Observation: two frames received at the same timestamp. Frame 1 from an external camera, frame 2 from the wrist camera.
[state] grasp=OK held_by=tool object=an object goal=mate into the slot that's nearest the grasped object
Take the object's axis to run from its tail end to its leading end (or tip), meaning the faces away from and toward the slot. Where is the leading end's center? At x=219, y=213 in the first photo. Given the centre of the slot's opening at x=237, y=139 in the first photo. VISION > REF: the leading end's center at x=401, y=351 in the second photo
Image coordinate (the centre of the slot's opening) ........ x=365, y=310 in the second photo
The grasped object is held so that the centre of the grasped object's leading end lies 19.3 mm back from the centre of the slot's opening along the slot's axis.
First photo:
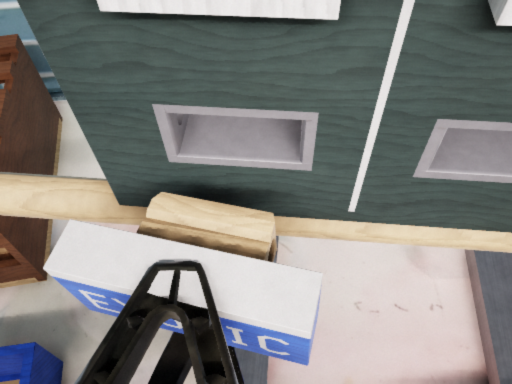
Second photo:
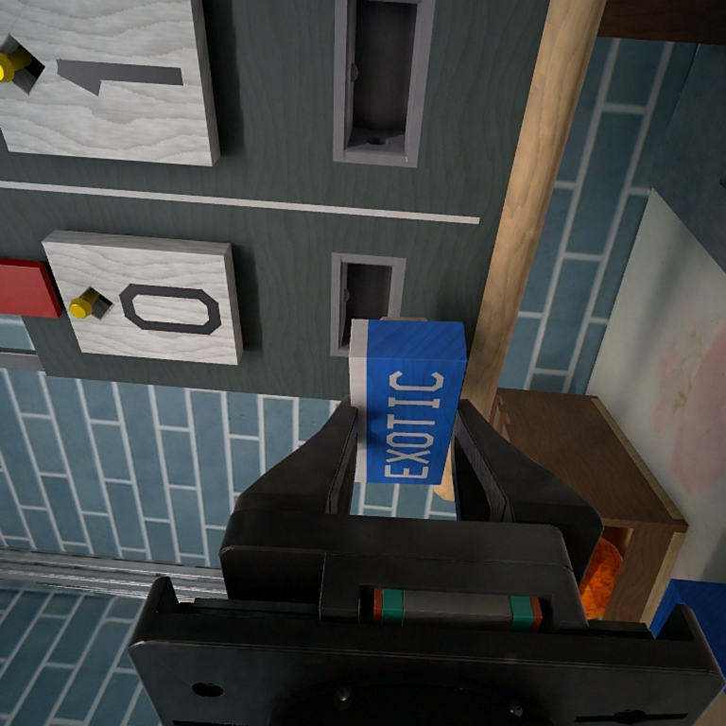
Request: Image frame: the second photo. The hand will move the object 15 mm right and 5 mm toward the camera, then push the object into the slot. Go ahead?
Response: No. That move goes the wrong way. Tilt the object's tail end 9° toward the camera, pivoting on its leading end. Twist it 3° clockwise, as seen from its tail end. Shift the object 15 mm left and 5 mm toward the camera. Then guide it straight in.

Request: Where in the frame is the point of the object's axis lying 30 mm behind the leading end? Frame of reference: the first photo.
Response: x=188, y=300

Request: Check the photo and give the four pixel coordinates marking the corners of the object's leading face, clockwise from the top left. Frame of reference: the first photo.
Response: x=159, y=189, x=275, y=211, x=277, y=236, x=171, y=215

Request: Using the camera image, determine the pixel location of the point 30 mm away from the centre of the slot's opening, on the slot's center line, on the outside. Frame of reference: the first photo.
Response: x=224, y=218

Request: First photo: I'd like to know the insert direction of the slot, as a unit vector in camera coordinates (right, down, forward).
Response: [0.10, -0.82, 0.56]

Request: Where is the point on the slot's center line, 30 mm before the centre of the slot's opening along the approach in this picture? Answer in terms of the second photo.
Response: x=360, y=357

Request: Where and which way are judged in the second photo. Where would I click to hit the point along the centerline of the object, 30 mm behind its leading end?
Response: x=401, y=416

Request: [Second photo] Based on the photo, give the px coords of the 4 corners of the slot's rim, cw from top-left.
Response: x=341, y=262, x=395, y=266, x=386, y=352, x=339, y=349

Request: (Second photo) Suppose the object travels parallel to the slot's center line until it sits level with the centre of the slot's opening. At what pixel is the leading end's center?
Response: x=402, y=322

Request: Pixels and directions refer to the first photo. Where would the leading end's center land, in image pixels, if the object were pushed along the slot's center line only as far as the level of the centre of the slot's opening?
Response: x=227, y=167

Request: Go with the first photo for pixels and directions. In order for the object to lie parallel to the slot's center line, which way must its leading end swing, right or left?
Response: left

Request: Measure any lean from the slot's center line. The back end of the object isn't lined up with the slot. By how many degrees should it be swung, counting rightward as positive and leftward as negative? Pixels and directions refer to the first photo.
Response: +9°

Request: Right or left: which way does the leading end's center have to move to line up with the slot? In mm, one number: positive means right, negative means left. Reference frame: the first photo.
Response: 2

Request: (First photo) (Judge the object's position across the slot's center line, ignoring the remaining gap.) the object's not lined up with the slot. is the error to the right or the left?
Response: to the left
